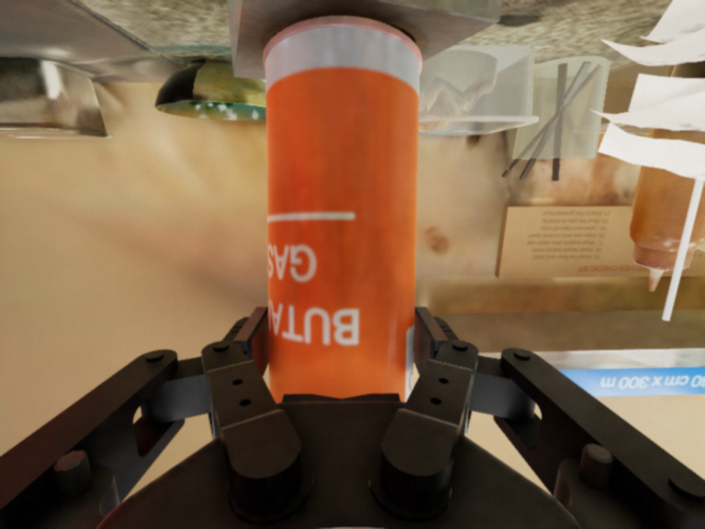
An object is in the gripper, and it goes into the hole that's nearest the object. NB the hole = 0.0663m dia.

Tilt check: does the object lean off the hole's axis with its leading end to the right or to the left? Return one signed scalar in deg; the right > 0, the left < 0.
+0.7
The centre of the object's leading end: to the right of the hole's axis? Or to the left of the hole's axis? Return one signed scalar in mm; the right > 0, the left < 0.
0
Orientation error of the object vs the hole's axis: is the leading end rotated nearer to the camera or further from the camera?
Further
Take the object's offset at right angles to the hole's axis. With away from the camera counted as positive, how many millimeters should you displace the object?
18 mm
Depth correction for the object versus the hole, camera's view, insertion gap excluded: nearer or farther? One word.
farther
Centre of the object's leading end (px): (343, 66)
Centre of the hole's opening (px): (344, 48)
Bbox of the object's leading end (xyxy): [263, 13, 421, 99]
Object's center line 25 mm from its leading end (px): (342, 127)
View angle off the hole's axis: 73.3°
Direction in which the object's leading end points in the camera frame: [0.01, -1.00, -0.07]
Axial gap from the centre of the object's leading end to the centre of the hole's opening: 12 mm
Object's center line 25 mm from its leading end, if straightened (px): (343, 130)
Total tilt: 12.5°
